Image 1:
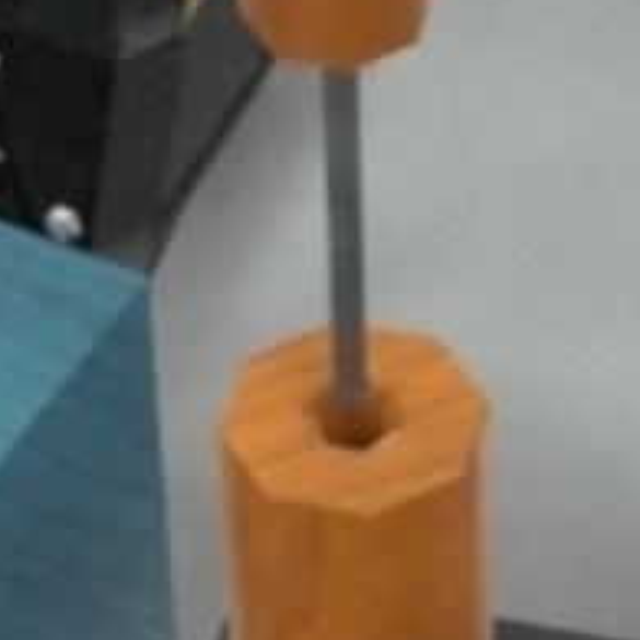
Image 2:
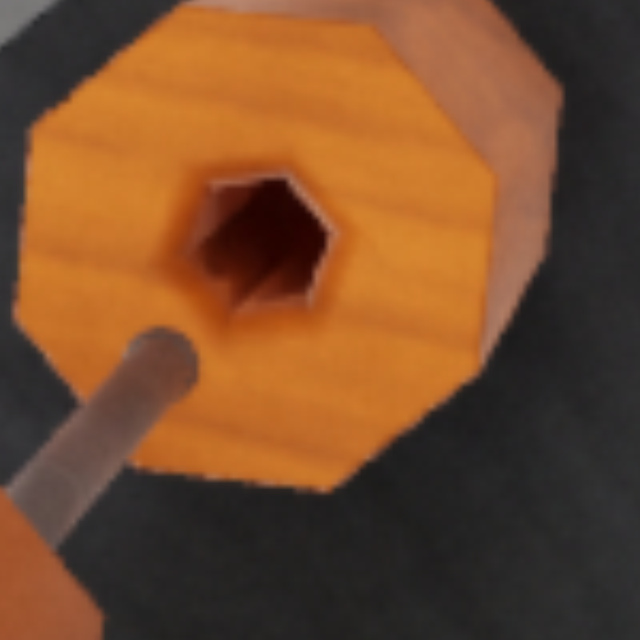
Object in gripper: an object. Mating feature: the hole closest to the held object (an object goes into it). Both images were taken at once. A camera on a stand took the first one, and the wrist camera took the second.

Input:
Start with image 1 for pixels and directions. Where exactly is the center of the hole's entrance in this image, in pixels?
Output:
(353, 413)
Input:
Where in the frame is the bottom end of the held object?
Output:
(350, 400)
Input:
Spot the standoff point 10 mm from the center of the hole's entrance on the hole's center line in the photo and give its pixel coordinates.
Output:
(350, 332)
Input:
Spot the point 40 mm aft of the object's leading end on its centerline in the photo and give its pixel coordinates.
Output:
(340, 80)
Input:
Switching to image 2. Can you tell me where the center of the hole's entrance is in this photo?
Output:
(253, 248)
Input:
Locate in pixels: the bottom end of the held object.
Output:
(168, 357)
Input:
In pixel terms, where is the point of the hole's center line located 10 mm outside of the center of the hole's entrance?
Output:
(224, 276)
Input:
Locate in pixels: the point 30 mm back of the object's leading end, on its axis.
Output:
(22, 527)
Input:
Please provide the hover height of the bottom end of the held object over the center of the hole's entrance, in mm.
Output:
6.9 mm
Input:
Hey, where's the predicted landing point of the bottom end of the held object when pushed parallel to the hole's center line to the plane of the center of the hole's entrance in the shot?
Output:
(190, 335)
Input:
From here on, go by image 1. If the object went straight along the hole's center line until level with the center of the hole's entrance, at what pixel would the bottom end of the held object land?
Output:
(352, 456)
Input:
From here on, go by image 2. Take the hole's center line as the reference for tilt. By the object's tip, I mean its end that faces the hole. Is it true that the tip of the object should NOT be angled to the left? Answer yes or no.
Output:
no
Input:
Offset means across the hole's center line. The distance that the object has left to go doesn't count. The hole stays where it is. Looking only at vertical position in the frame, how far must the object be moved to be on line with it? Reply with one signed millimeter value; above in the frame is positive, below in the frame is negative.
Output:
+4.1 mm
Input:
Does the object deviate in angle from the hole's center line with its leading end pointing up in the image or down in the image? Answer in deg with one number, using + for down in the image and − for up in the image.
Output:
-5
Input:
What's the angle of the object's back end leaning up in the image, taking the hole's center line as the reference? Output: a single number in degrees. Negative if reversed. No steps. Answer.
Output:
-5
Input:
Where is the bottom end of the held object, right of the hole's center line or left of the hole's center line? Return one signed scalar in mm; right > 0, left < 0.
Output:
-3.0
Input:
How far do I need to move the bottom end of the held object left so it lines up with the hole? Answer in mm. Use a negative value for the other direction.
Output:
-3.0
